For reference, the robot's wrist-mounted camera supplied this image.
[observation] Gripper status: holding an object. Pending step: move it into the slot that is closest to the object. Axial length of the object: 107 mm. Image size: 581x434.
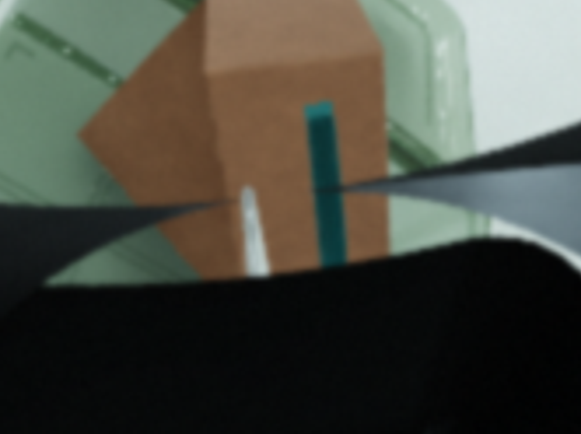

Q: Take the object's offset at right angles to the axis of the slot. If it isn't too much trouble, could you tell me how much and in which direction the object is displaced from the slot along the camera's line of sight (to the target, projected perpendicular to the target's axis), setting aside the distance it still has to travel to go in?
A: 7 mm toward the camera

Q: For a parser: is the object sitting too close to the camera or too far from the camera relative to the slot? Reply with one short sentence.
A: It is too close to the camera.

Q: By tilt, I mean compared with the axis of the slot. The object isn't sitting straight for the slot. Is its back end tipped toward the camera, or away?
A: Away

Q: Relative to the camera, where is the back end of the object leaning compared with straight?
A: Away from the camera

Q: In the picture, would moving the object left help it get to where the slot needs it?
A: No
